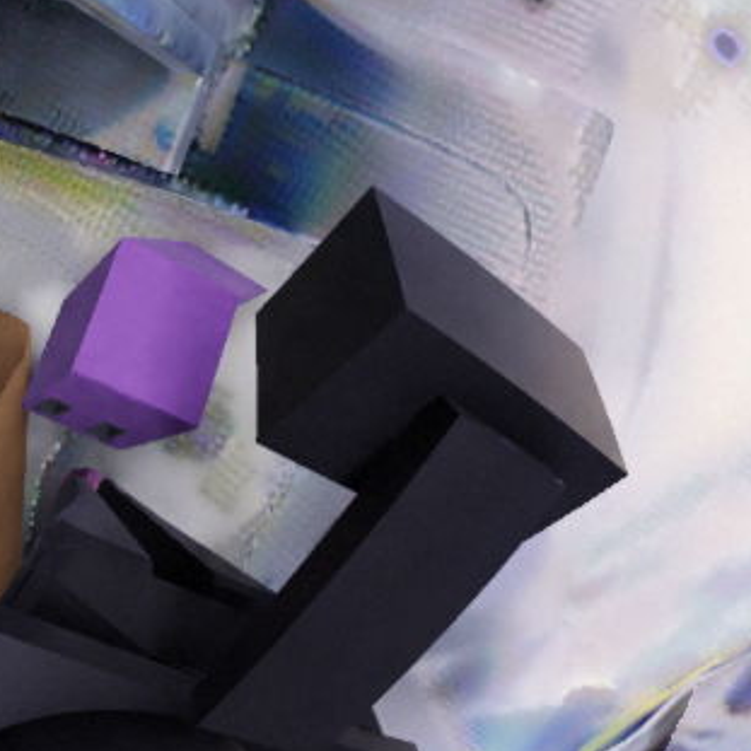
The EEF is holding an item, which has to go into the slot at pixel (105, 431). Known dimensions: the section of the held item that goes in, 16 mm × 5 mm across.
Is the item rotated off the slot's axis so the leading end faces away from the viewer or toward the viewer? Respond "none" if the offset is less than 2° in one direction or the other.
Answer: none
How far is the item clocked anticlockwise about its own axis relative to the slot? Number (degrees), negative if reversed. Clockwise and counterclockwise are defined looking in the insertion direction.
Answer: -8
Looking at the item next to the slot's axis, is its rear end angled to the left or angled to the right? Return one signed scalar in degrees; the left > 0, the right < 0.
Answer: 0
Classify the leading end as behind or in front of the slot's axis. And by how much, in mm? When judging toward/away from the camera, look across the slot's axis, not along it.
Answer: Can't tell exactly from this view: somewhere between 1.0 mm in front and 12.0 mm behind. A closer look or another angle would help.
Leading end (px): (84, 470)
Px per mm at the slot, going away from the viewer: 0.8
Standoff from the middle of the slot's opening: 10.9 mm
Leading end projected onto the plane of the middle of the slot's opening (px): (97, 435)
